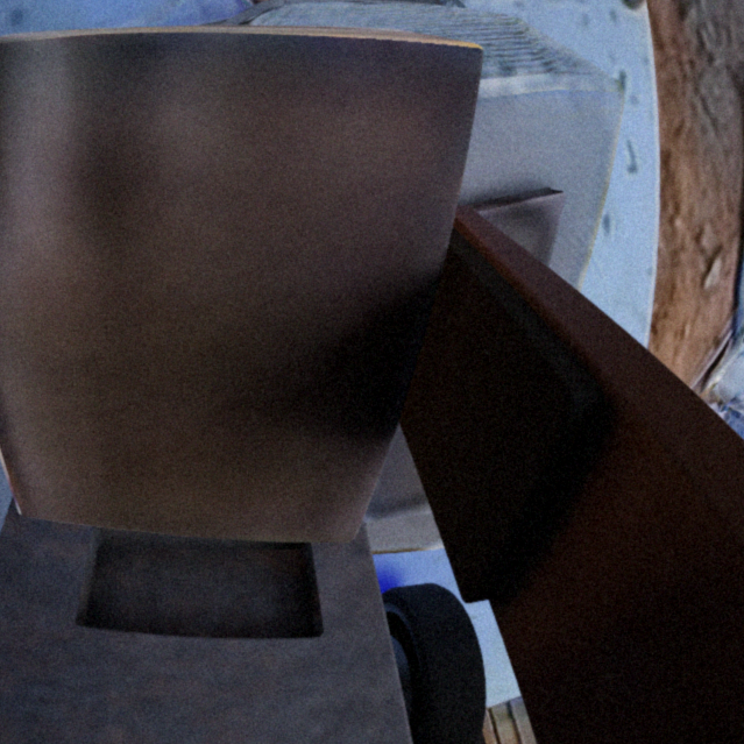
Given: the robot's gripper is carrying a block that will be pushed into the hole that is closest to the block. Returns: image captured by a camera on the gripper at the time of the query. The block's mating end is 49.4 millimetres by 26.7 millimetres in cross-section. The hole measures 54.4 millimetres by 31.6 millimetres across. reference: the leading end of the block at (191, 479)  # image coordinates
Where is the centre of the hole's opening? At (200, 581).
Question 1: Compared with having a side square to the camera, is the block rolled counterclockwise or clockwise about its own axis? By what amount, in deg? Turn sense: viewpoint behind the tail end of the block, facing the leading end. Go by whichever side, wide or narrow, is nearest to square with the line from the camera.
clockwise, 2°

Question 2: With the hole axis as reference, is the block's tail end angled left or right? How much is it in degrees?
right, 1°
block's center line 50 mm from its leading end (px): (198, 172)
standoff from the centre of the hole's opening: 49.7 mm

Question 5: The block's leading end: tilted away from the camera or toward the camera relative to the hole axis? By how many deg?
toward, 1°
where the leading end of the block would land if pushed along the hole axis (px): (192, 614)

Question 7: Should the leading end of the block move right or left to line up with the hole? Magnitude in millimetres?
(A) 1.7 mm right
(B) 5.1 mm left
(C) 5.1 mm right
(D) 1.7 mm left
A
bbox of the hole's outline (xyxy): [73, 523, 324, 636]

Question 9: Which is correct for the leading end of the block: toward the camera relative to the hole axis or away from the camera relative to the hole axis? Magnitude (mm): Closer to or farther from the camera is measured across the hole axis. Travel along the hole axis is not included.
toward, 9.1 mm

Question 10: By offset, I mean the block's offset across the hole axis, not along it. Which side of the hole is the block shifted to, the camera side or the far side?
The camera side, 9.1 mm.

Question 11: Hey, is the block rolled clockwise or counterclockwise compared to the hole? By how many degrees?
clockwise, 1°
